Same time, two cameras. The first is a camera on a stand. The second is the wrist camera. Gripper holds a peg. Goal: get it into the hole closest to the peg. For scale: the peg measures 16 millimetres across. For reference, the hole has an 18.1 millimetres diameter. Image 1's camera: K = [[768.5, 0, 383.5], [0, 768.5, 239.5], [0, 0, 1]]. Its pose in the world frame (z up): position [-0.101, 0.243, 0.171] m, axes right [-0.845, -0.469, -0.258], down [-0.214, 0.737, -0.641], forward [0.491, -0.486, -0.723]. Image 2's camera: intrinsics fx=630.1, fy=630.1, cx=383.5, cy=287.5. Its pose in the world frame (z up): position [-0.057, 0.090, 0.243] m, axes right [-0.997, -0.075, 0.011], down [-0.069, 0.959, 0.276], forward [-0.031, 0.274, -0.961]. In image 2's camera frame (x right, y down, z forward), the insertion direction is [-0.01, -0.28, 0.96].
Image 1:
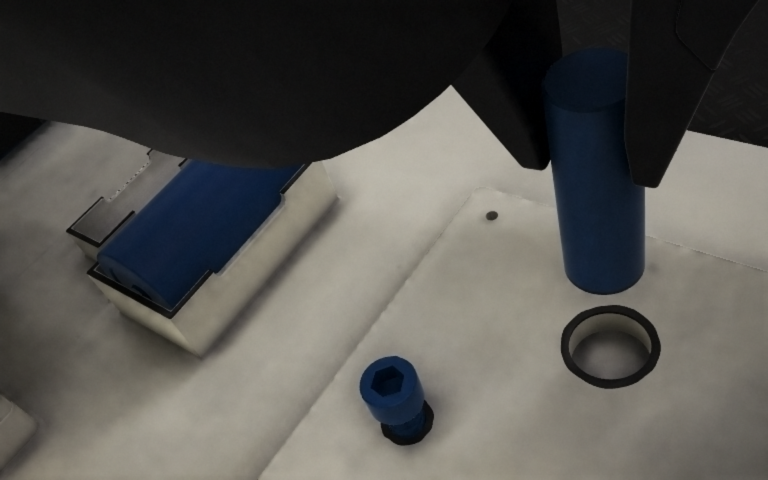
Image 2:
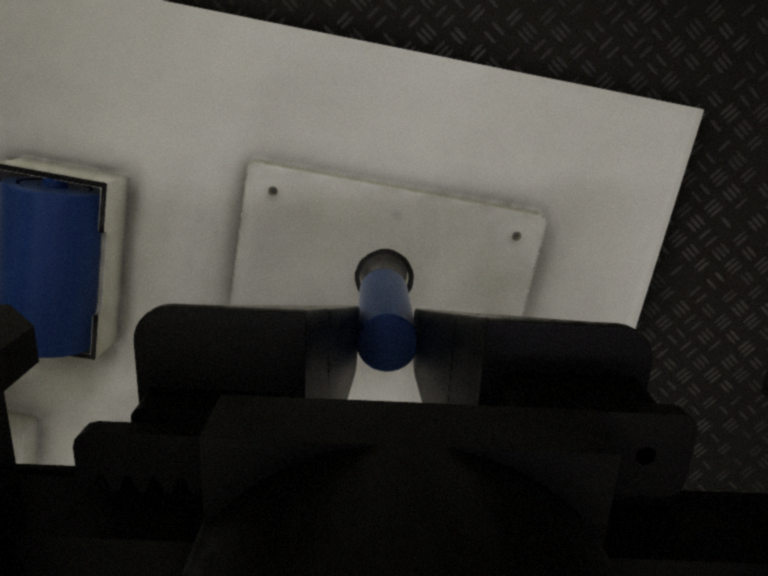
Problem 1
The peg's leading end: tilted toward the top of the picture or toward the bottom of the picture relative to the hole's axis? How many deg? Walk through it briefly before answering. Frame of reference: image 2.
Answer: Leading end at (383, 291)
30 mm back along its center line: (385, 320)
If it were straight, that would be at (384, 320)
The difference has a component of 0.1 px toward the top of the picture
At about 3.3 px/mm, that's 0.1 / 3.3 = 0.0 mm
Its tail end leans asin(0.0 / 30) = 0° that way
So: 0 degrees

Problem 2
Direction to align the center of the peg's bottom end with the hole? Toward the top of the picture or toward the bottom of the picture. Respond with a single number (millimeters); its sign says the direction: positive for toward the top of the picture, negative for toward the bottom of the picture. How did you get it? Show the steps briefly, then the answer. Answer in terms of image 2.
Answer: Leading end at (383, 291), hole at (384, 277)
Gap along the axis ≈ 26.2 mm
Pushed straight in, it lands at (382, 271)
Its miss has a component of 6.5 px toward the top of the picture
Scale that way ≈ 2.59 px/mm
Offset = 6.5 / 2.59 = 2.5 mm
So: -2.5

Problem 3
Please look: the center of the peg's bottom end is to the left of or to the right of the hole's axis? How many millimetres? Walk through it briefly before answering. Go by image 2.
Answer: Leading end at (383, 291), hole at (384, 277)
Gap along the axis ≈ 26.2 mm
Pushed straight in, it lands at (382, 271)
Its miss has a component of 1.3 px to the left
Scale that way ≈ 2.68 px/mm
Offset = 1.3 / 2.68 = 0.5 mm
So: Left, 0.5 mm
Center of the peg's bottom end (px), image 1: (604, 264)
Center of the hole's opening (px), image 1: (609, 344)
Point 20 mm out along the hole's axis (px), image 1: (604, 292)
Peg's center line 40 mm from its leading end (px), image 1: (594, 117)
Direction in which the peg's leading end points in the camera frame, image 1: [0.25, 0.64, 0.73]
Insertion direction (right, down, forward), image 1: [0.26, 0.64, 0.72]
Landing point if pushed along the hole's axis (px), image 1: (609, 335)
